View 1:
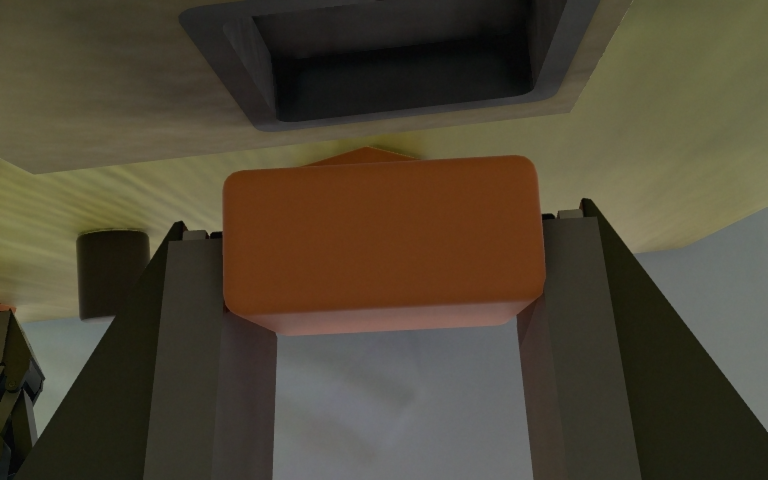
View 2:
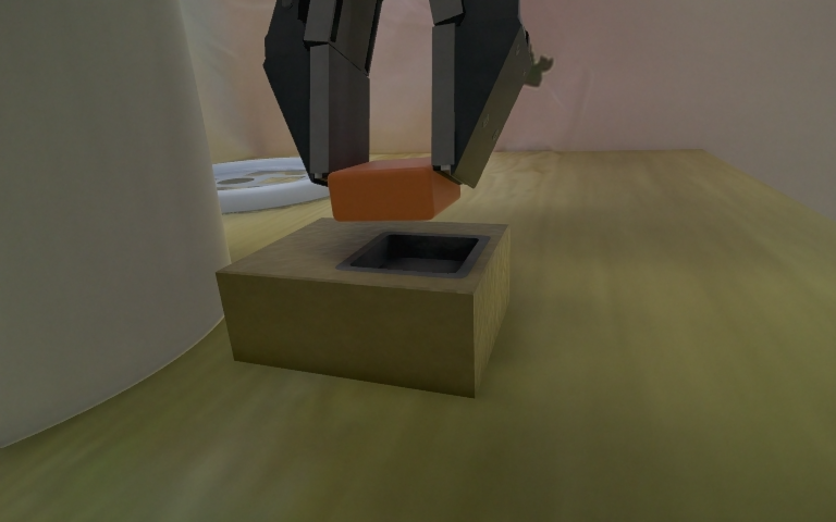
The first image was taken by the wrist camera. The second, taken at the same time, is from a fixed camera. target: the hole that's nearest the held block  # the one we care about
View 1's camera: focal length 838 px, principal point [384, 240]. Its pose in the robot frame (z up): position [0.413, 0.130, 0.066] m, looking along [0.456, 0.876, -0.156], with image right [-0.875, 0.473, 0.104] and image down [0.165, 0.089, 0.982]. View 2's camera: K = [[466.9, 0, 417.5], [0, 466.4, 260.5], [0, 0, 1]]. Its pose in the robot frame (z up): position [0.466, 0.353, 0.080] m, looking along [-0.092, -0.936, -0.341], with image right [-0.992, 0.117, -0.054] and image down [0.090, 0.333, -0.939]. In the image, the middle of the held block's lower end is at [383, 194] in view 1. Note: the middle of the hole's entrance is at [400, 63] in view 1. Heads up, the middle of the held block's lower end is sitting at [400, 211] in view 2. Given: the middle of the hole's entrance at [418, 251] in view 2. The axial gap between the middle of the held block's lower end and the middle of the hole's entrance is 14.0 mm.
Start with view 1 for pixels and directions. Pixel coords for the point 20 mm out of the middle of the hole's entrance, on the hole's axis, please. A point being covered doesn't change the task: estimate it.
[420, 237]

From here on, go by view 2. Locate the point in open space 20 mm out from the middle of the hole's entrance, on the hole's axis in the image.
[414, 189]

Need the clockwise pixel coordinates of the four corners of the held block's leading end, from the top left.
[331, 223], [376, 202], [462, 199], [432, 222]

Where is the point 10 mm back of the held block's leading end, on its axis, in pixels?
[397, 178]

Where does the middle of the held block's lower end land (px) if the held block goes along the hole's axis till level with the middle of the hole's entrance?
[403, 254]

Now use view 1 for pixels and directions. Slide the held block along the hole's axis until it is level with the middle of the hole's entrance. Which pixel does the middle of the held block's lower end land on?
[371, 77]

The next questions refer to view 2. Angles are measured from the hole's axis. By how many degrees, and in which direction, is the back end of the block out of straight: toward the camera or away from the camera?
3°, away from the camera

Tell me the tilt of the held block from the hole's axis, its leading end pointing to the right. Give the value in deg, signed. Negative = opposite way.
2

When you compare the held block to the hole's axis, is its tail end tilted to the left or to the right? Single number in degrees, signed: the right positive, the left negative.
-2

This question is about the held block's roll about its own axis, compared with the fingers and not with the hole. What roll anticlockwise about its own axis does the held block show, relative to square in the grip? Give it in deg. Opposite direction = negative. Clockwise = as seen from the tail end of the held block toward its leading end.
-1

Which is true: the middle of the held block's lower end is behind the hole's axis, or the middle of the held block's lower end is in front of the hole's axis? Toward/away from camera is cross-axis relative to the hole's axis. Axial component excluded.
In front

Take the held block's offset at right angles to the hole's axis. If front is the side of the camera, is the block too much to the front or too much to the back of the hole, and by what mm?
Too much to the front, 2 mm.

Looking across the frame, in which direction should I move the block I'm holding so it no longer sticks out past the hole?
To the right.

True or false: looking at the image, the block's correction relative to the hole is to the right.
True
